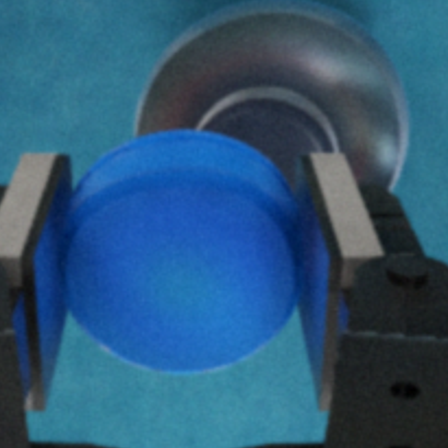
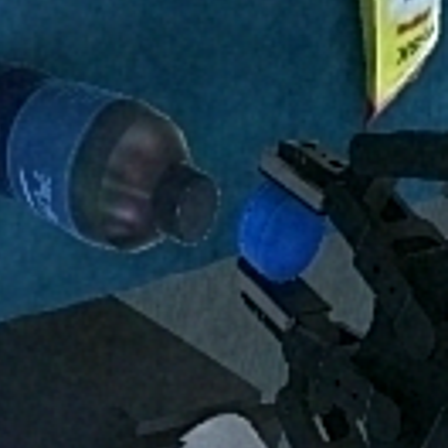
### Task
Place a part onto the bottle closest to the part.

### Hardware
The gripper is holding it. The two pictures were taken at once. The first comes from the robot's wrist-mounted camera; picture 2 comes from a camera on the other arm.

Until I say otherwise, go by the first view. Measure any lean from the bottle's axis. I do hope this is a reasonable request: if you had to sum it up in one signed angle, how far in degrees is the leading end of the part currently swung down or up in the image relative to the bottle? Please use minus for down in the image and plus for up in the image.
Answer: +13°
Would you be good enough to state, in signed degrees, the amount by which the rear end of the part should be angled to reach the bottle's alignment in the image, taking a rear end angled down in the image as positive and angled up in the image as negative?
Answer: -13°
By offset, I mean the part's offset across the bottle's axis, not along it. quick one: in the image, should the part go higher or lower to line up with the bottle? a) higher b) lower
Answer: a
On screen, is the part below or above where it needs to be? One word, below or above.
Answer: below
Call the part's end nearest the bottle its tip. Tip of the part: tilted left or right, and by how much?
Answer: Left by 7°
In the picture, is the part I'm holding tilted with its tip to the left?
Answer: Yes
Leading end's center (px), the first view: [182, 231]
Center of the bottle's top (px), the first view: [260, 173]
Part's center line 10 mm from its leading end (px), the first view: [182, 263]
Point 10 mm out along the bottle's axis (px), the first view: [258, 184]
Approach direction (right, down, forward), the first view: [0.11, -0.09, 0.99]
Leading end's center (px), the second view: [273, 219]
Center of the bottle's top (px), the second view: [199, 210]
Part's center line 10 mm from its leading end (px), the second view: [289, 232]
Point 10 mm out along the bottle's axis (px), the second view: [217, 219]
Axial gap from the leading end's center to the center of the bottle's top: 0.0389 m
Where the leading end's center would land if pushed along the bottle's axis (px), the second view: [200, 185]
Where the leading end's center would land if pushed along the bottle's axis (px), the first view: [207, 180]
